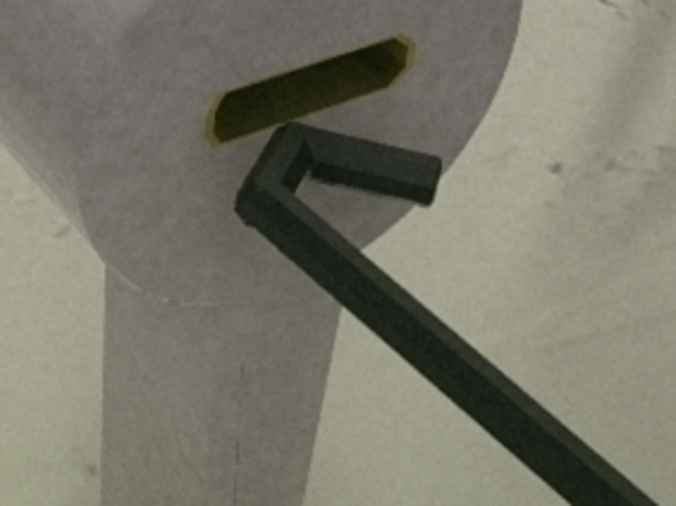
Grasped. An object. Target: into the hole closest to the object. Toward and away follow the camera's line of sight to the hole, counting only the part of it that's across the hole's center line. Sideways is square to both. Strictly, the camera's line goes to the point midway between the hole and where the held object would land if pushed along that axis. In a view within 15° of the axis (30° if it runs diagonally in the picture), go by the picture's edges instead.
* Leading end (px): (274, 136)
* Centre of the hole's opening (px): (312, 88)
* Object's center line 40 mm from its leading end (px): (577, 390)
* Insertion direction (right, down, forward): [-0.55, -0.48, 0.68]
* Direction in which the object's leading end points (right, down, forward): [-0.63, -0.47, 0.62]
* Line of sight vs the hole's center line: 51°
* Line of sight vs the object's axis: 56°
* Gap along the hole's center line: 4.3 mm
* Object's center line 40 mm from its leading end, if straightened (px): (541, 403)
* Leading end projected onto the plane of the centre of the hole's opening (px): (249, 110)

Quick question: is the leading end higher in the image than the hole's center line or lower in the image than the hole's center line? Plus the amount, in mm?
Lower, 5.6 mm

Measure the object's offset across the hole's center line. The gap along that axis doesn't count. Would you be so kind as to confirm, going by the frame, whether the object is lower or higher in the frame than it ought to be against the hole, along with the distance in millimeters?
Lower, 5.6 mm

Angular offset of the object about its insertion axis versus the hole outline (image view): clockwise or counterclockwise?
clockwise

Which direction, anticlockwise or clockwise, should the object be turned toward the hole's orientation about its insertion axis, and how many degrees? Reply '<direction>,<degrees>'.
anticlockwise,6

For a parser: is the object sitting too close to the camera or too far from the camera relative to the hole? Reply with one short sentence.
It is too close to the camera.

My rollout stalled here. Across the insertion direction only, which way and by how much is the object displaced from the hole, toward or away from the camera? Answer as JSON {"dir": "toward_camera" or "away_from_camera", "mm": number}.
{"dir": "toward_camera", "mm": 4.5}

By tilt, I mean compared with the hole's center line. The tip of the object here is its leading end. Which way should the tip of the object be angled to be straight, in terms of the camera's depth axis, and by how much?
Away from the camera, 4°

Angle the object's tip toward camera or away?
away
